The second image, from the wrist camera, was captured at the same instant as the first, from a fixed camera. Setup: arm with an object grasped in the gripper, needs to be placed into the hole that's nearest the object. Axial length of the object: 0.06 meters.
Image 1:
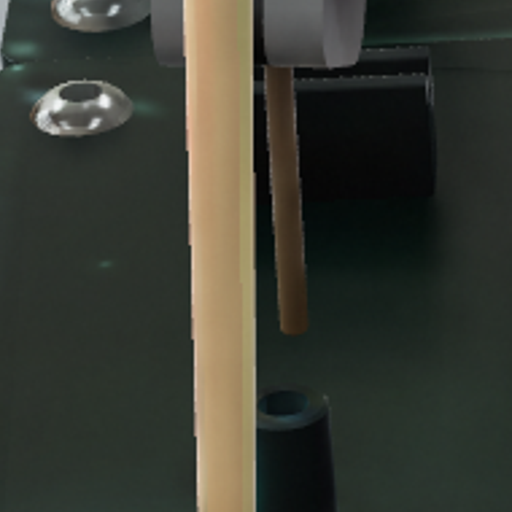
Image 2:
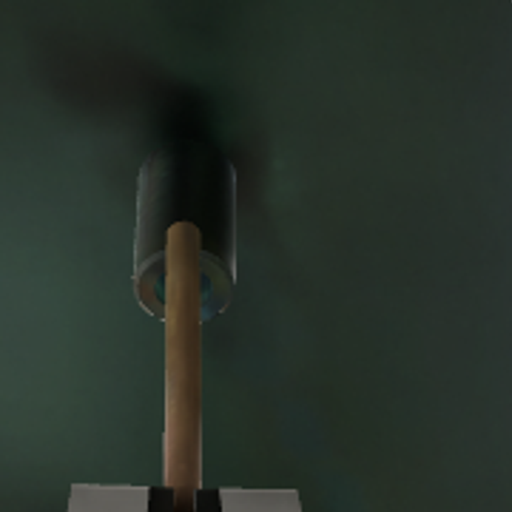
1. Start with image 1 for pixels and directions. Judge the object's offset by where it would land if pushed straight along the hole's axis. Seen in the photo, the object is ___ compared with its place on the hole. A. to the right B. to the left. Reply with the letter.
A

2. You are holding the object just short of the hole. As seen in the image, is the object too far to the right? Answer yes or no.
Yes

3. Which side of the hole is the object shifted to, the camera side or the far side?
The far side, 8 mm.

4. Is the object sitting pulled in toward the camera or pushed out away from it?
Pushed out away from the camera, 8 mm.
